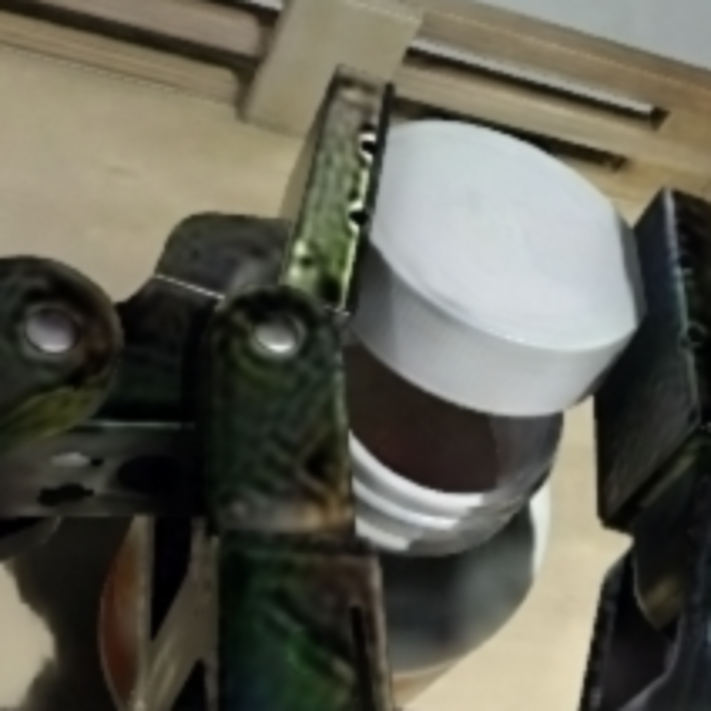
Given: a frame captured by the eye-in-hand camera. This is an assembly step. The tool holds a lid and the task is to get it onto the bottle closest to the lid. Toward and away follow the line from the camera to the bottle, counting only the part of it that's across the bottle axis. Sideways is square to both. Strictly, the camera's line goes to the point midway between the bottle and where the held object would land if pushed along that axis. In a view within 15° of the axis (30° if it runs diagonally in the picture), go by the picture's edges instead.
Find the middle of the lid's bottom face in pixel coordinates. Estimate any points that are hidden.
(468, 290)
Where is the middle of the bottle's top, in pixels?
(443, 376)
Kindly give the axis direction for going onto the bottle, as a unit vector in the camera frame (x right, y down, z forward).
[-0.38, 0.62, 0.69]
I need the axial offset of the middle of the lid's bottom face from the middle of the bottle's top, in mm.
11.1 mm
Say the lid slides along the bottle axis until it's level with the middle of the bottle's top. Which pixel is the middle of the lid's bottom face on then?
(435, 335)
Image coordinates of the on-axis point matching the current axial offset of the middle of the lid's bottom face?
(477, 331)
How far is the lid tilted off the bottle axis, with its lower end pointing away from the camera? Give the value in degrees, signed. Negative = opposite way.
-10
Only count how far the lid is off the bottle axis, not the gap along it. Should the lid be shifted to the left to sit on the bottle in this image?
No
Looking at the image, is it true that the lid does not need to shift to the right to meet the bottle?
No
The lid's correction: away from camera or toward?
Toward the camera.
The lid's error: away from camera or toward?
Away from the camera.
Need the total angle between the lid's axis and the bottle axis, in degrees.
12°
